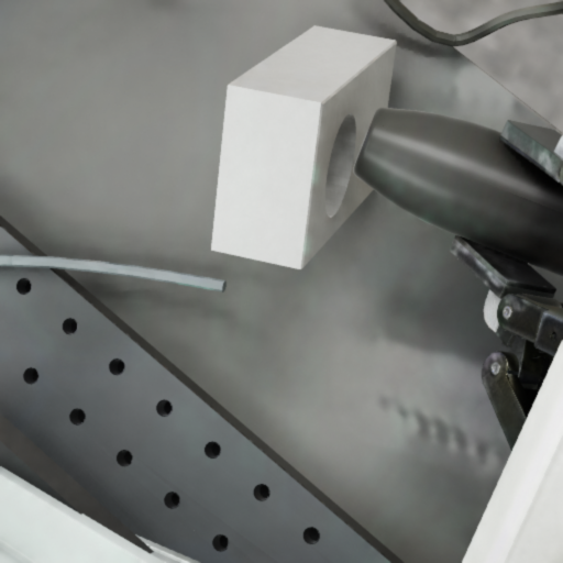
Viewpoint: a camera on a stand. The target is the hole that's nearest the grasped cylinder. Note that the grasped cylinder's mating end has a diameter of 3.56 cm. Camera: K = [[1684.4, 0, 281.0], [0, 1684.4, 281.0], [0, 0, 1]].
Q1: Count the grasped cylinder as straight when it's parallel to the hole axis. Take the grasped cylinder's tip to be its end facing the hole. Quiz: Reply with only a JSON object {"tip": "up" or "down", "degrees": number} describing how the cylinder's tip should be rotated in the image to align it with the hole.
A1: {"tip": "down", "degrees": 10}

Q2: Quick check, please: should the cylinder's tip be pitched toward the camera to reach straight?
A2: No

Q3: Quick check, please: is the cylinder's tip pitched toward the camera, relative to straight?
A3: Yes

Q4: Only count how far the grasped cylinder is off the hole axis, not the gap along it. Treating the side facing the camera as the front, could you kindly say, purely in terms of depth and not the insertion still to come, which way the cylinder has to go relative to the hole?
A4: Toward the back

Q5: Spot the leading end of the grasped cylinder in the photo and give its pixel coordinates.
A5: [364, 139]

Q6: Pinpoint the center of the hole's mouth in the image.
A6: [340, 165]

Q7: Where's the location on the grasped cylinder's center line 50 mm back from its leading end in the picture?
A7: [498, 191]

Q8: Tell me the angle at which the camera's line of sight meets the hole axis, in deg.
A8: 77 deg

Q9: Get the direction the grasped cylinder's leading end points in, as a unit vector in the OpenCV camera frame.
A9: [-0.93, -0.36, 0.00]

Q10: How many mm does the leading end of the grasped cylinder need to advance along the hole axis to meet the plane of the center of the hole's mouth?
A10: 7.4 mm

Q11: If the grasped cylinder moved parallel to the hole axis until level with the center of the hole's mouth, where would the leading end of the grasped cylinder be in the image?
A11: [343, 135]

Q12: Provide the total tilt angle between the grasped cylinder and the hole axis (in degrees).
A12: 16 deg

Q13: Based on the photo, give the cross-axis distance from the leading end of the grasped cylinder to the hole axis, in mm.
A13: 11.5 mm
